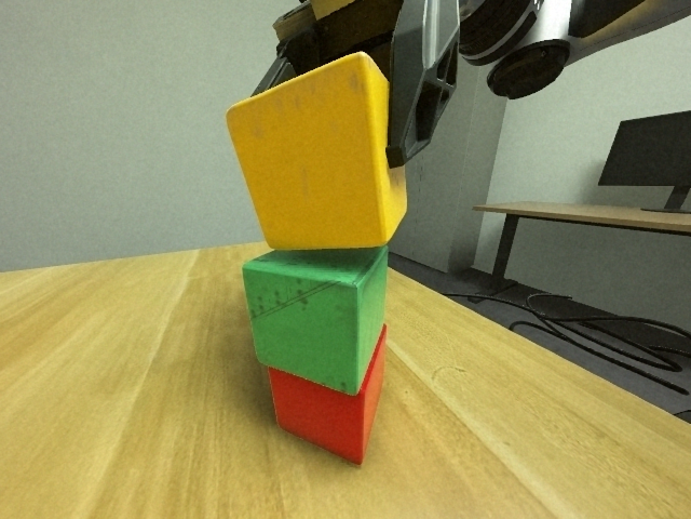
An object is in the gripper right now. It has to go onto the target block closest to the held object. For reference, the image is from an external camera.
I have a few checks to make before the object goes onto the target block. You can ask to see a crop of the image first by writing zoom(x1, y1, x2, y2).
zoom(200, 70, 540, 410)
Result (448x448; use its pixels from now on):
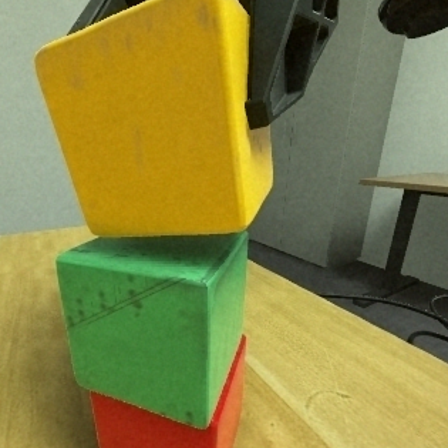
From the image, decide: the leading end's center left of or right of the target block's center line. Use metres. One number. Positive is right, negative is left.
0.0080
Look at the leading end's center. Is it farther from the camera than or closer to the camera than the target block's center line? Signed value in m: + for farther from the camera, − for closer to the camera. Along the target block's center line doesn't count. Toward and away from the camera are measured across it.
0.0032
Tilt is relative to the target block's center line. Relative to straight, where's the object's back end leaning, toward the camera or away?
It's leaning toward the camera.
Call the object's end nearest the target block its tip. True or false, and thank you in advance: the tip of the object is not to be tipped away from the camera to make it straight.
True
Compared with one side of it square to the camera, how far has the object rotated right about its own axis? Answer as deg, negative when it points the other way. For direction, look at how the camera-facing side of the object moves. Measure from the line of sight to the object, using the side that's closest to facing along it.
-25
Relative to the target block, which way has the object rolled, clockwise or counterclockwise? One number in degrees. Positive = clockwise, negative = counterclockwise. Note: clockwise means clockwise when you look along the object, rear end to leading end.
1
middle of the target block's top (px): (163, 240)
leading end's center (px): (191, 210)
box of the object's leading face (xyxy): [88, 186, 274, 239]
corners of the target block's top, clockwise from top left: (49, 255), (139, 218), (250, 228), (209, 281)
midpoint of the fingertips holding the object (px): (157, 137)
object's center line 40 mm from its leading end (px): (160, 40)
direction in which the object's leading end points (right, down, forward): [0.18, 0.91, 0.38]
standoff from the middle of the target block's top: 0.0075 m
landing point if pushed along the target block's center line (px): (191, 236)
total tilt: 10°
